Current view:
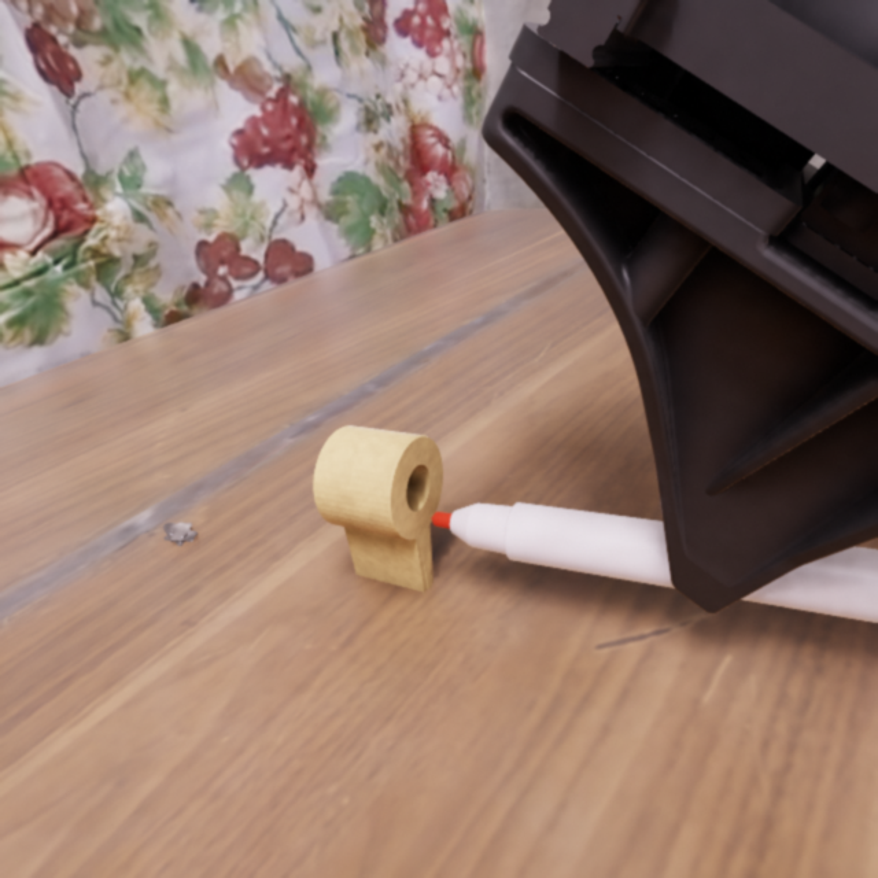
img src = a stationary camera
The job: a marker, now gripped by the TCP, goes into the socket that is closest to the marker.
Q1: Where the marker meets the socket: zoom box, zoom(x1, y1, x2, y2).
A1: zoom(400, 410, 610, 620)
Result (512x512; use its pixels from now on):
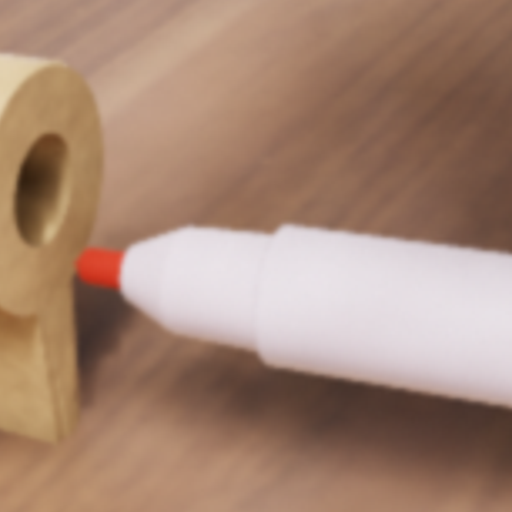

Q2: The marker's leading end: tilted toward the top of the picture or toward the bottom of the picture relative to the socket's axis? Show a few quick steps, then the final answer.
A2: Leading end at [73, 262]
30 mm back along its center line: [301, 298]
If it were straight, that would be at [298, 307]
The difference has a component of 9.5 px toward the top of the picture
At about 8.65 px/mm, that's 9.5 / 8.65 = 1.1 mm
Its back end leans asin(1.1 / 30) = 2° that way, so its leading end points toward the bottom of the picture
So: Down

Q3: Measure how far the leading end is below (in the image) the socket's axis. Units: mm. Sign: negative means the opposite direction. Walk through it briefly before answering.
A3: Leading end at [73, 262], socket at [44, 190]
Gap along the axis ≈ 3.3 mm
Pushed straight in, it lands at [50, 258]
Its miss has a component of 65.9 px toward the bottom of the picture
Scale that way ≈ 8.05 px/mm
Offset = 65.9 / 8.05 = 8.2 mm
So: 8.2

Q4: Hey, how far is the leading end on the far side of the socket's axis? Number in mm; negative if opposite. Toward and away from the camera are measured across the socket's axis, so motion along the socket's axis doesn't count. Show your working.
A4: Leading end at [73, 262], socket at [44, 190]
Gap along the axis ≈ 3.3 mm
Pushed straight in, it lands at [50, 258]
Its miss has a component of 19.1 px further from the camera
Scale that way ≈ 3.78 px/mm
Offset = 19.1 / 3.78 = 5.1 mm
So: 5.1
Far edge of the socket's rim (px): [70, 196]
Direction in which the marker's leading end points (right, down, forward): [-0.89, -0.08, 0.44]
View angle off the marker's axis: 64 degrees
